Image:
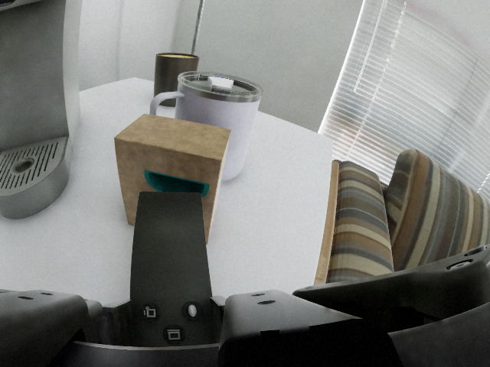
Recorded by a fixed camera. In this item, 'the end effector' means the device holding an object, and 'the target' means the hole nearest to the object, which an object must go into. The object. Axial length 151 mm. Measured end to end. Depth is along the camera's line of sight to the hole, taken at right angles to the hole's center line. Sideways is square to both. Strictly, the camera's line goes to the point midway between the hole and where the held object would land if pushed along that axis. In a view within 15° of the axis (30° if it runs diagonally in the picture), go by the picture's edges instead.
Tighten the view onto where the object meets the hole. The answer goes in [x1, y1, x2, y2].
[0, 107, 260, 367]
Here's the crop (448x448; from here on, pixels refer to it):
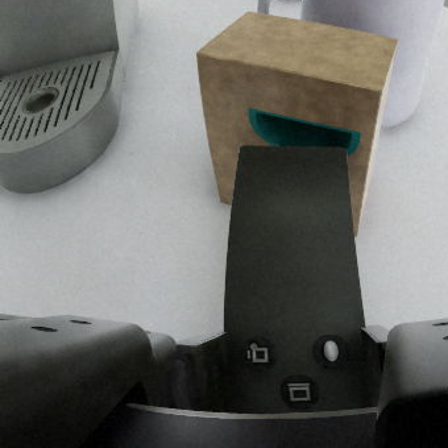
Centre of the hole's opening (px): [302, 137]
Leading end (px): [293, 157]
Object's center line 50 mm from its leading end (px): [293, 292]
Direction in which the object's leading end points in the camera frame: [-0.18, -0.73, 0.66]
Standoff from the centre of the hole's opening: 13 mm
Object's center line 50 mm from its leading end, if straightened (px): [241, 274]
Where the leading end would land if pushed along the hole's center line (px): [303, 136]

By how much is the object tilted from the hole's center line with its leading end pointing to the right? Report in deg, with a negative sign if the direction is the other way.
-18

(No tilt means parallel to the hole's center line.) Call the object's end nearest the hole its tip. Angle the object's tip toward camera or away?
away

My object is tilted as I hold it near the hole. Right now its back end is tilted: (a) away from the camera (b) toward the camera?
a
